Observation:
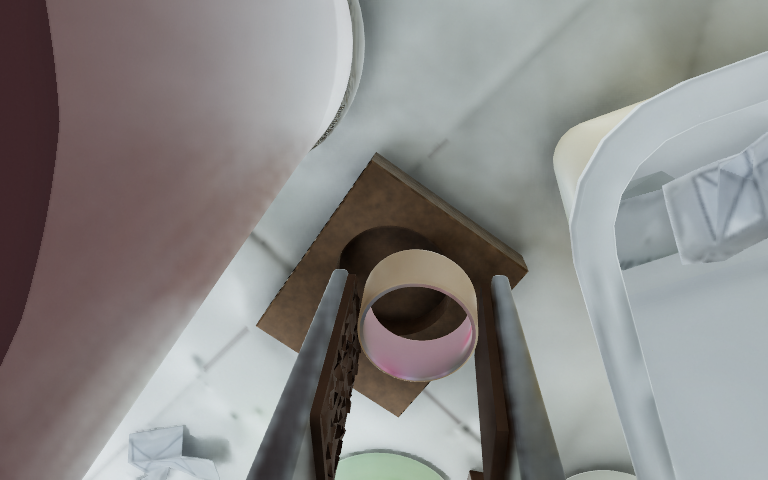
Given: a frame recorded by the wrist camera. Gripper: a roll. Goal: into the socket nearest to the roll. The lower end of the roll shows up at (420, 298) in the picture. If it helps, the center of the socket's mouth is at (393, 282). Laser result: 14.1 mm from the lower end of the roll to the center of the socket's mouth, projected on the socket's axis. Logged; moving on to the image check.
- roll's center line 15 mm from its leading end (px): (418, 330)
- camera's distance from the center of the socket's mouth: 16.5 cm
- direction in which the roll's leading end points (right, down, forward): [0.09, -0.44, 0.89]
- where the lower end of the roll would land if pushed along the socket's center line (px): (421, 278)
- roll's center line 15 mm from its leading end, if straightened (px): (418, 324)
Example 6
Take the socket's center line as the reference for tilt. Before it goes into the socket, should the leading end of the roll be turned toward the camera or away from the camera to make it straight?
away
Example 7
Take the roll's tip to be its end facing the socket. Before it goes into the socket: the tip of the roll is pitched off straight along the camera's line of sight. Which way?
Toward the lens
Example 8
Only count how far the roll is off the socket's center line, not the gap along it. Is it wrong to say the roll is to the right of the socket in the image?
No
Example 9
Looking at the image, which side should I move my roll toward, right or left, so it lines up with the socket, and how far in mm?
Left, 8 mm
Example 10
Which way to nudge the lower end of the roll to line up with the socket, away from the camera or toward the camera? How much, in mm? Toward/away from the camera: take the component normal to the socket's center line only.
away, 2 mm
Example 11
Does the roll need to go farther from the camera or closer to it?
Farther from the camera, by 2 mm.
